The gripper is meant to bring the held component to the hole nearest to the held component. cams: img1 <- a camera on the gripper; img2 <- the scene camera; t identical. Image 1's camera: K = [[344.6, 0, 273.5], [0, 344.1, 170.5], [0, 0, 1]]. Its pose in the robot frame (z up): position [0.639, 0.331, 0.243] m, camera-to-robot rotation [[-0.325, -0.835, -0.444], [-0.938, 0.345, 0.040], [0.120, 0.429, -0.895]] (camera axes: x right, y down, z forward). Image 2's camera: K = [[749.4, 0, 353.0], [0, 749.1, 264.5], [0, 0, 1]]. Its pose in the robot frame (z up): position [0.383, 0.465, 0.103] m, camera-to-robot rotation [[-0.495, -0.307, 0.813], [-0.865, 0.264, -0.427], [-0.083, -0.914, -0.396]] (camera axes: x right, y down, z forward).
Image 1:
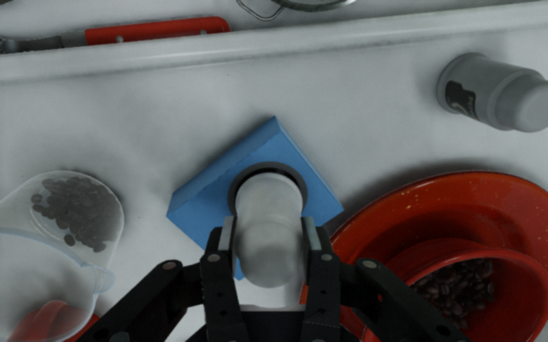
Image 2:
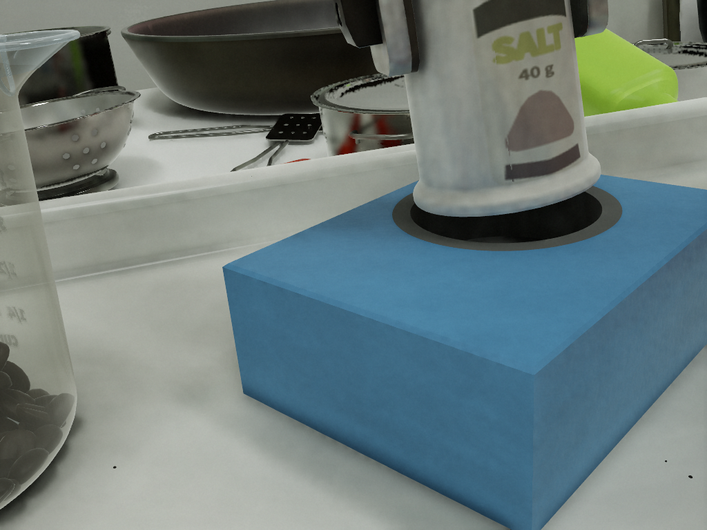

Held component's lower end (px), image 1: x=269, y=202

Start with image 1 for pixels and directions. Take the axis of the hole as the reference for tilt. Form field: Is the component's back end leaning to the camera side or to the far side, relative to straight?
The back end leans 6° to the camera side.

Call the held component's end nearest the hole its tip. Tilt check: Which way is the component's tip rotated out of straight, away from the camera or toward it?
The tip is rotated 6° away from the camera.
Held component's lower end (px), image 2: x=505, y=188
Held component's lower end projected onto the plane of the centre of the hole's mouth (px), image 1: x=268, y=199
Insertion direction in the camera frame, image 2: [0.08, 0.91, 0.40]
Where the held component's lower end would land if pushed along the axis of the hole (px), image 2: x=505, y=208

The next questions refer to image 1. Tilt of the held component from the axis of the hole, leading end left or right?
Right

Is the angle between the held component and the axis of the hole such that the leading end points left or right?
Right

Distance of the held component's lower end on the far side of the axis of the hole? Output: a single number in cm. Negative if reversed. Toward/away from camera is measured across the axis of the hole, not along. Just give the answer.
0.07
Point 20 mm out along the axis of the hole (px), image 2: x=503, y=127
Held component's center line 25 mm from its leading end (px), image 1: x=269, y=220
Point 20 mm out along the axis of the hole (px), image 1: x=271, y=213
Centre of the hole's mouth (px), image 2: x=503, y=207
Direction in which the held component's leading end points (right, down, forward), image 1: [-0.02, -0.35, 0.94]
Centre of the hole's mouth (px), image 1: x=268, y=198
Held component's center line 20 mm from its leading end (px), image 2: x=494, y=106
